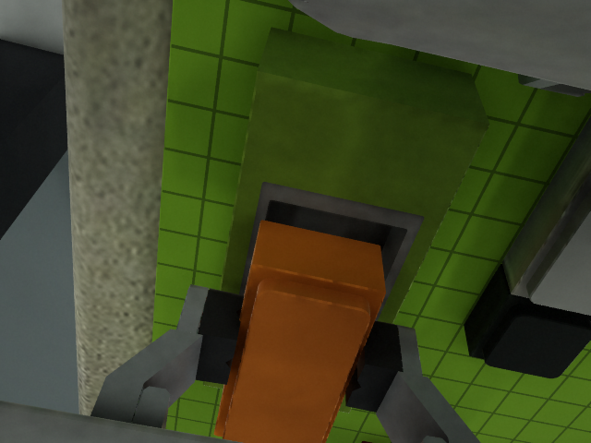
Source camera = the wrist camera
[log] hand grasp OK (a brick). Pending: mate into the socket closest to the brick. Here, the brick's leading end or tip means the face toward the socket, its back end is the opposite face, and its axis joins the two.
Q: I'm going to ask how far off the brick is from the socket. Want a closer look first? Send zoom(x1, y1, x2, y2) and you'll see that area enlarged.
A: zoom(170, 90, 480, 400)
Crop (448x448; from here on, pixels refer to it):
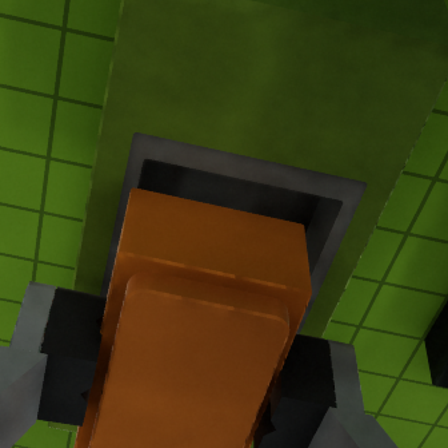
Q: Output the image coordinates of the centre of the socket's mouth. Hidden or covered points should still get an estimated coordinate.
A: (202, 308)
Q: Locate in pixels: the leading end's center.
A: (180, 334)
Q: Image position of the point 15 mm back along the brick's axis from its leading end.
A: (175, 391)
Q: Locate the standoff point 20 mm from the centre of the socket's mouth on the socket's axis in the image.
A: (195, 389)
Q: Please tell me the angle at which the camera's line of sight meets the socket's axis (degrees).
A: 47
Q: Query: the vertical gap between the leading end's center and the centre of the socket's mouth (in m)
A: 0.0056
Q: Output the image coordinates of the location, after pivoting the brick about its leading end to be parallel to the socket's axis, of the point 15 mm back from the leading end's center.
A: (173, 396)
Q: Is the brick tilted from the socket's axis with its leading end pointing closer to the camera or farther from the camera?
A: farther
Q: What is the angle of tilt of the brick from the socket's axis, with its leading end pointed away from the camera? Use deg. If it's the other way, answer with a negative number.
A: 6
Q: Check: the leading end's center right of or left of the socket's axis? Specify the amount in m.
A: 0.0039 m left
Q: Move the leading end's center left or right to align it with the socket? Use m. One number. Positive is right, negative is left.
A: 0.0039
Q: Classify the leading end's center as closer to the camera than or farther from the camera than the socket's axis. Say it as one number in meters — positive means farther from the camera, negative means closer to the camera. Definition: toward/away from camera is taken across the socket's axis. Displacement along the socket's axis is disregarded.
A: 0.0022
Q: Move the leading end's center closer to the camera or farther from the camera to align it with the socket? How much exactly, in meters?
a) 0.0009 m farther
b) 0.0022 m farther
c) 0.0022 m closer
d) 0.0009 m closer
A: c
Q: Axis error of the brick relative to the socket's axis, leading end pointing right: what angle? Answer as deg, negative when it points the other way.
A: -1
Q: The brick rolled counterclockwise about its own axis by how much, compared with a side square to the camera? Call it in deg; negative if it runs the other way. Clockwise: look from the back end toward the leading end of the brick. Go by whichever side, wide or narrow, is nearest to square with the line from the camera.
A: -9
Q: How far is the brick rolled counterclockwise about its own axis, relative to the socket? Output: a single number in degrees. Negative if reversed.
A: 0
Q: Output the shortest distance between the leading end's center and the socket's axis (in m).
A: 0.0045
